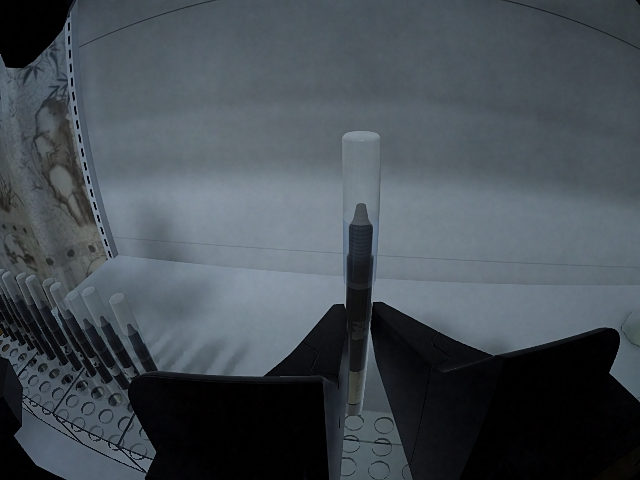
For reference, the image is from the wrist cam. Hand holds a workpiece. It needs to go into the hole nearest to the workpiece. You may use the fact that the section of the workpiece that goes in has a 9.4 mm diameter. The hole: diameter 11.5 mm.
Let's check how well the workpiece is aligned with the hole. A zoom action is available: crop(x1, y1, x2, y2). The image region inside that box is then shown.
crop(260, 340, 390, 470)
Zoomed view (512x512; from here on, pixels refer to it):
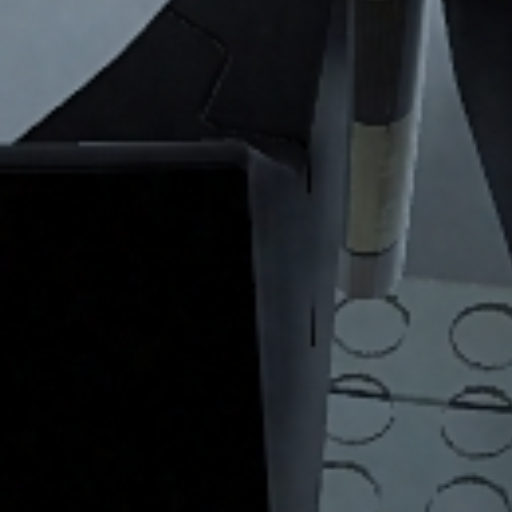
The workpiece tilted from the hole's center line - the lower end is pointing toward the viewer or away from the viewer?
away
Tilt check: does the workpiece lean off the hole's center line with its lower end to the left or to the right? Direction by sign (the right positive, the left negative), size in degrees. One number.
0
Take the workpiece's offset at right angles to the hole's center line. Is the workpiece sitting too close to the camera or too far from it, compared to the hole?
Too far
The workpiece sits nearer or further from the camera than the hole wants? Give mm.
Further, 4.1 mm.
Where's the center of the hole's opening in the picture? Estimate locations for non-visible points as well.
(354, 406)
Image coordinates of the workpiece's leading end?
(364, 271)
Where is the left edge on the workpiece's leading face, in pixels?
(327, 269)
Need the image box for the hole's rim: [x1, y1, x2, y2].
[315, 373, 393, 440]
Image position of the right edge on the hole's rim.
(394, 409)
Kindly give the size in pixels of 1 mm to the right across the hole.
6.8
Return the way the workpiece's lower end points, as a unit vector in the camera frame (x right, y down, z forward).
[0.05, 0.85, 0.52]
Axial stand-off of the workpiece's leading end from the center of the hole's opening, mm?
34.2 mm
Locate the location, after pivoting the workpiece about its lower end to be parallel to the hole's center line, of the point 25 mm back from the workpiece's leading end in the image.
(373, 161)
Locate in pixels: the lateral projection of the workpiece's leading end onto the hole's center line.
(364, 298)
